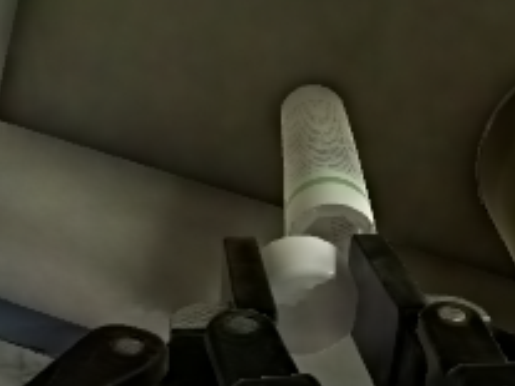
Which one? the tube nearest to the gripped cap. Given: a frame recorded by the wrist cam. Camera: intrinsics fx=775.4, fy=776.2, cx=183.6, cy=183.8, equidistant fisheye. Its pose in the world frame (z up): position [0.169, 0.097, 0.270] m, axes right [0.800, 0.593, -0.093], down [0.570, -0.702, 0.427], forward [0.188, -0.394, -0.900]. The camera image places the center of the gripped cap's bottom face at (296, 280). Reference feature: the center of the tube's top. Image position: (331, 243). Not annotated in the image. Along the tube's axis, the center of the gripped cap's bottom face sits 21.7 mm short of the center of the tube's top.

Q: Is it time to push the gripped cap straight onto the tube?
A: Not yet. Swing the gripped cap's rear end 6 deg left, pivoting on its leading end. Move the gripped cap 9 mm right and 4 mm farther from the camera. Then slide it straight on.

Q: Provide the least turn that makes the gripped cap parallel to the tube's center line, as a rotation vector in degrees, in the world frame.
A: [4, -5, 0]

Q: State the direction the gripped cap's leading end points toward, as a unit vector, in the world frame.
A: [-0.09, -0.07, -0.99]

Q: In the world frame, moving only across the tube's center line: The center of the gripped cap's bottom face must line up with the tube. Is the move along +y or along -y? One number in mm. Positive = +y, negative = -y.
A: 4

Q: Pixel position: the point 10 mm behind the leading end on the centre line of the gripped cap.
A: (303, 305)

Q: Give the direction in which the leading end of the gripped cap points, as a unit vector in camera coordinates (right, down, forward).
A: [-0.02, -0.43, 0.90]

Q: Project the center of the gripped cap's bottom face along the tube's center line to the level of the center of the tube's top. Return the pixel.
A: (294, 234)
